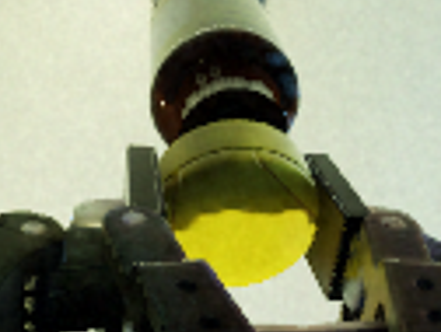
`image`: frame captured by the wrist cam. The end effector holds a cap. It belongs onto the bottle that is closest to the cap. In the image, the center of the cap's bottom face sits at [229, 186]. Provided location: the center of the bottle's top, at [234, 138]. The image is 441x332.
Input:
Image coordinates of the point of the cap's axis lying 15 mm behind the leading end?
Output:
[236, 226]
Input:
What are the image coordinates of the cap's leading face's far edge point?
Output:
[240, 241]
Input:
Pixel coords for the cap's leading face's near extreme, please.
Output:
[215, 122]
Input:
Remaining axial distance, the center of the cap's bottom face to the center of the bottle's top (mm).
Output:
30.6 mm
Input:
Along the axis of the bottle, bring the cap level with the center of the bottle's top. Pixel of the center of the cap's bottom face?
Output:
[218, 130]
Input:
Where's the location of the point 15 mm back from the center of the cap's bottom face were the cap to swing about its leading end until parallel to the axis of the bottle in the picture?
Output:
[235, 220]
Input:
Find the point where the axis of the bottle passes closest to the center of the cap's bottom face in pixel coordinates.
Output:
[247, 195]
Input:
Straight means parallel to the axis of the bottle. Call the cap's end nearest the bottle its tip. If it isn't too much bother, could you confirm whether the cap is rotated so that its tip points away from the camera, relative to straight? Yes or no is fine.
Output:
No
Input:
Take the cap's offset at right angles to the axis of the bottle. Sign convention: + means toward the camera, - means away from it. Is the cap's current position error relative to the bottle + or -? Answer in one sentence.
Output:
The error is +.
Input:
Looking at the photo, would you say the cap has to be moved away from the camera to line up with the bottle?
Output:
Yes
